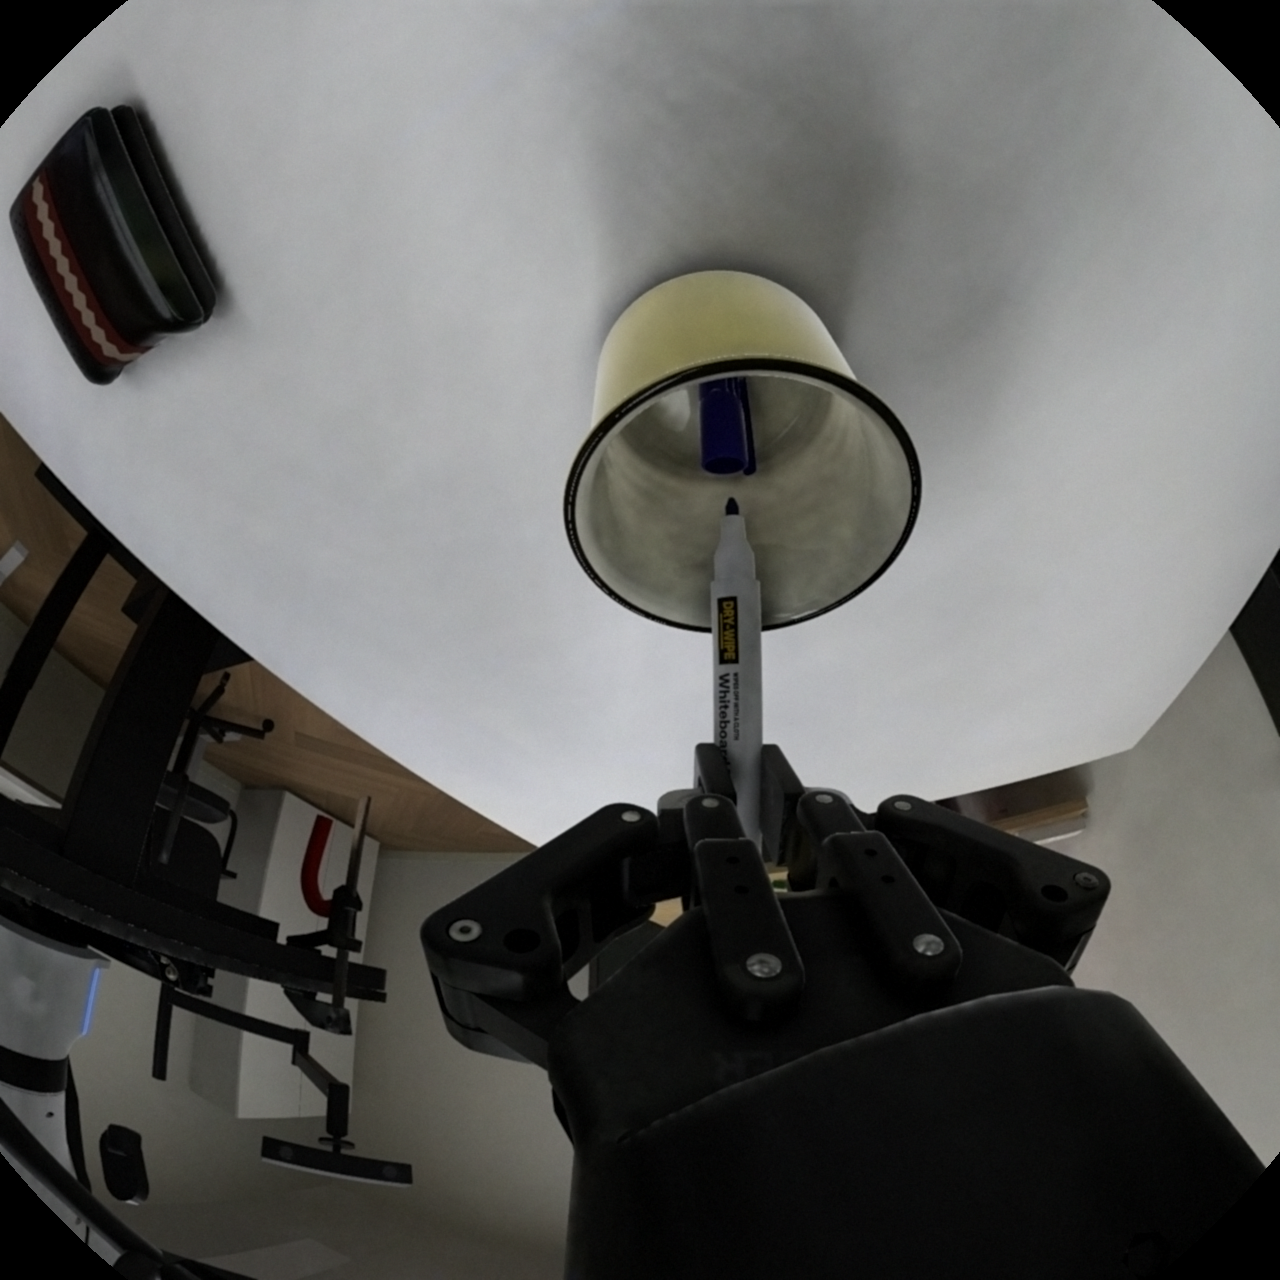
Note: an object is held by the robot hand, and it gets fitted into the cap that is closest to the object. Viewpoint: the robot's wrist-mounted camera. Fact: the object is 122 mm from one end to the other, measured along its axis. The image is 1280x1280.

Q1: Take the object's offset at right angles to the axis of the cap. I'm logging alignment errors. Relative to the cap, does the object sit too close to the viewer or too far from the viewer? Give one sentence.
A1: It sits too close to the viewer.

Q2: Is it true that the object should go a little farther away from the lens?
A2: Yes

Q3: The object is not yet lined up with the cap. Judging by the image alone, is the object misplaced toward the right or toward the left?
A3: Toward the right

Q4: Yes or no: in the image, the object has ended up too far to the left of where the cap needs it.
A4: No

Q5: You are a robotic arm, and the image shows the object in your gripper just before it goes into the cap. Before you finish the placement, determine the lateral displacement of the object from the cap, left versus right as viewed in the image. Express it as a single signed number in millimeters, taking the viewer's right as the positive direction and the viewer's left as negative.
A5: +1.6 mm
